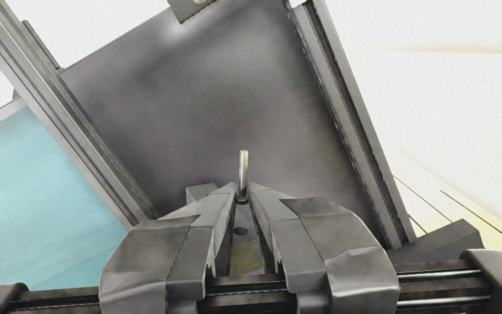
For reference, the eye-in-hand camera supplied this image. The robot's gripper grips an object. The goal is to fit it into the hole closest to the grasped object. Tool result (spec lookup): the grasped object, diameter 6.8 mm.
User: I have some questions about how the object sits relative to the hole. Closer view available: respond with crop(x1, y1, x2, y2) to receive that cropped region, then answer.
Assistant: crop(170, 140, 290, 260)
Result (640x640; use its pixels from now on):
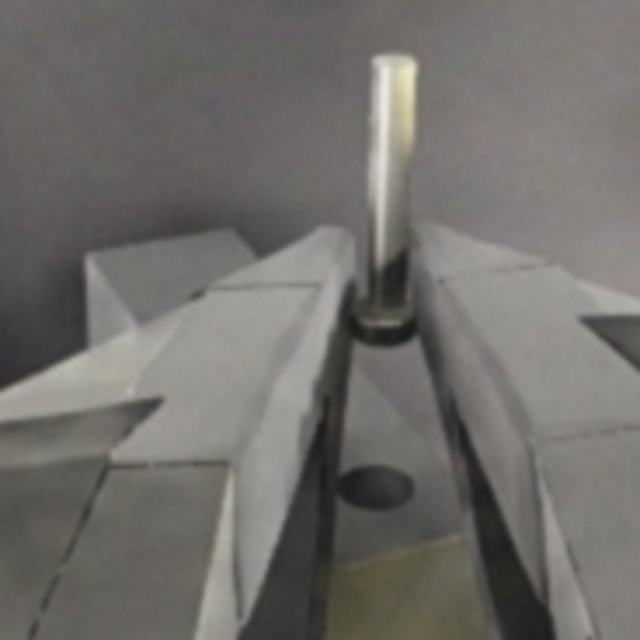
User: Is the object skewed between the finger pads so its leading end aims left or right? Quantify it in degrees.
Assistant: Left, 5°
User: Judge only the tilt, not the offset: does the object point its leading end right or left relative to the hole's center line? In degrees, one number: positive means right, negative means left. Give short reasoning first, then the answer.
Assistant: Leading end at (383, 334)
20 mm back along its center line: (388, 147)
If it were straight, that would be at (388, 148)
The difference has a component of 0.4 px left
At about 10.36 px/mm, that's 0.4 / 10.36 = 0.0 mm
Its rear end leans asin(0.0 / 20) = 0° that way
So: 0
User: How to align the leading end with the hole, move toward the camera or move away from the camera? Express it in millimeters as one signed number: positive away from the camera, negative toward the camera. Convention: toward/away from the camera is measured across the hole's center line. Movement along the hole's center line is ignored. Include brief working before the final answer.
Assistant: Leading end at (383, 334), hole at (376, 487)
Gap along the axis ≈ 21.2 mm
Pushed straight in, it lands at (377, 514)
Its miss has a component of 27.4 px toward the camera
Scale that way ≈ 5.42 px/mm
Offset = 27.4 / 5.42 = 5.1 mm
So: +5.1
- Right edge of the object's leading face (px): (416, 334)
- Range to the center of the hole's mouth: 18.0 cm
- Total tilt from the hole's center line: 1°
